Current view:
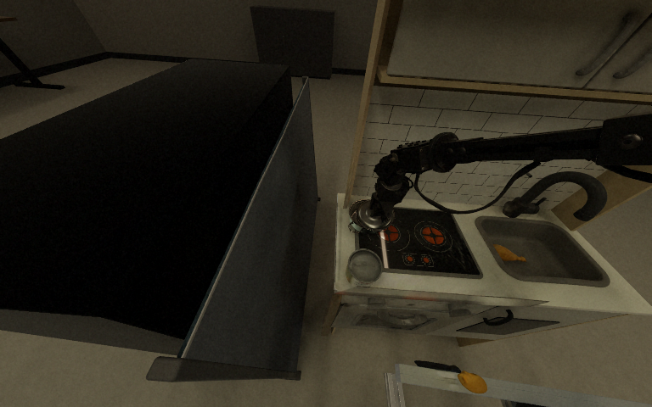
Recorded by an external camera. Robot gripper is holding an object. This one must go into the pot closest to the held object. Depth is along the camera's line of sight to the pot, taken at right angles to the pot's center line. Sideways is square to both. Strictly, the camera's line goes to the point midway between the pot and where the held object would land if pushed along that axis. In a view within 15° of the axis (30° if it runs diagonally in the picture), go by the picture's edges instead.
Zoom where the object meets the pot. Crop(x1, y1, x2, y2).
crop(330, 170, 430, 270)
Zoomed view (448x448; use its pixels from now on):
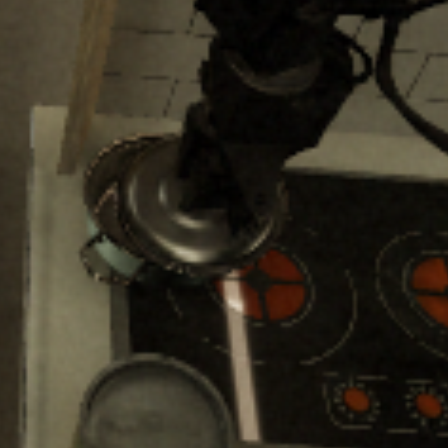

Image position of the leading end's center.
(199,200)

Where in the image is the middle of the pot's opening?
(170,195)

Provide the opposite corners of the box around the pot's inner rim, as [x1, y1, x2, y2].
[89, 135, 252, 263]

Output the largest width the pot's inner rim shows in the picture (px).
168

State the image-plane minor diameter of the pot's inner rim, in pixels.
121

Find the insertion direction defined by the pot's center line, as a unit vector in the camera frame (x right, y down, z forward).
[-0.05, 0.67, 0.74]

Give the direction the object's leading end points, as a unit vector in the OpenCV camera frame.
[0.16, 0.56, 0.81]

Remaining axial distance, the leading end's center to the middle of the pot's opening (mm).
Unclear at this size: roughly 0 to 23 mm. A closer look would settle it.

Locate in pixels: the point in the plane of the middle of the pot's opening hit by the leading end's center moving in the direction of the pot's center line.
(191,219)

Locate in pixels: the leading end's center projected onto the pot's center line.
(177,176)

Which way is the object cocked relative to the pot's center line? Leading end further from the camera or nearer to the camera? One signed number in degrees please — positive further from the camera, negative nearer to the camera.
12

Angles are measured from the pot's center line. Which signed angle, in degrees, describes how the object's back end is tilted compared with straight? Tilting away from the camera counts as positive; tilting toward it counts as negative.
-12°

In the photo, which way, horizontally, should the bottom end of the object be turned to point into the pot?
Left

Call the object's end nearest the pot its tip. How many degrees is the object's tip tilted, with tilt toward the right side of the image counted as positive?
8°

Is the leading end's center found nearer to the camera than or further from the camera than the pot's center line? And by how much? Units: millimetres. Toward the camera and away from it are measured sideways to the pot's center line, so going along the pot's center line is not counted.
Hard to tell from this view: somewhere between 22.0 mm nearer and 9.0 mm nearer. A closer look or another angle would help.
